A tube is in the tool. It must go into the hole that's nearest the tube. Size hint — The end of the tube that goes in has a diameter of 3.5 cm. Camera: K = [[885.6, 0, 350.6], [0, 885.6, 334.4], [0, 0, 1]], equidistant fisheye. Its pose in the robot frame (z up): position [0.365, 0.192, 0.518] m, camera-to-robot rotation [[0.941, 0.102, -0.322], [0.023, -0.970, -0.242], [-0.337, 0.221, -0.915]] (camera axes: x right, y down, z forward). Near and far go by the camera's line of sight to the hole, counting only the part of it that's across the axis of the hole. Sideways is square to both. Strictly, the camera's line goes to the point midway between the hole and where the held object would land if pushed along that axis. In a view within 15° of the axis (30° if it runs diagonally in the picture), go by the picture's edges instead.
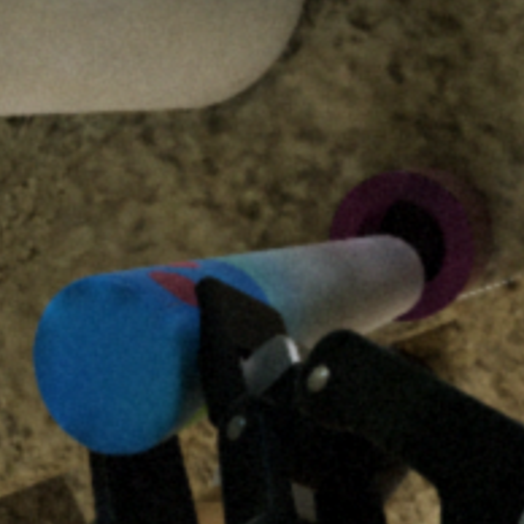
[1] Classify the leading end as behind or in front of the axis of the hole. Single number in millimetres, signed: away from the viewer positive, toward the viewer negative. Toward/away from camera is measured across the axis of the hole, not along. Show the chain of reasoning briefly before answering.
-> Leading end at (384, 276), hole at (399, 247)
Gap along the axis ≈ 11.7 mm
Pushed straight in, it lands at (392, 272)
Its miss has a component of 16.8 px away from the viewer
Scale that way ≈ 2.21 px/mm
Offset = 16.8 / 2.21 = 7.6 mm
Final answer: 7.6

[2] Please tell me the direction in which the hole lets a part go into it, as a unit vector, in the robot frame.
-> [0.00, 0.00, -1.00]

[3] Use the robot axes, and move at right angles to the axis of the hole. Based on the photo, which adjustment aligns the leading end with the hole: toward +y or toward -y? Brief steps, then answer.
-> Move toward the bottom of the picture ≈ -8.4 mm, along [0.49, -0.87, 0.00]
Move away from the viewer ≈ -7.6 mm, along [-0.87, -0.49, 0.00]
y: -8.4 × -0.87 + -7.6 × -0.49 = 11.0 mm
Final answer: +y

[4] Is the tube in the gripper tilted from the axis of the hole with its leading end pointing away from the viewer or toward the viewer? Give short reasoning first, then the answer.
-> Leading end at (384, 276)
50 mm back along its center line: (350, 289)
If it were straight, that would be at (343, 298)
The difference has a component of 10.8 px toward the viewer
At about 2.54 px/mm, that's 10.8 / 2.54 = 4.3 mm
Its back end leans asin(4.3 / 50) = 5° that way, so its leading end points away from the viewer
Final answer: away

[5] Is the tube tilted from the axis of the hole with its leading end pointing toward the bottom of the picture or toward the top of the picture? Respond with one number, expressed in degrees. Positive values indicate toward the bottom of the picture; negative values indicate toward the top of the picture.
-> 2

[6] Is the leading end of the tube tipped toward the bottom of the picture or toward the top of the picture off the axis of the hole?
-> down
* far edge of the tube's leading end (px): (349, 293)
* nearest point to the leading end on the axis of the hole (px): (391, 250)
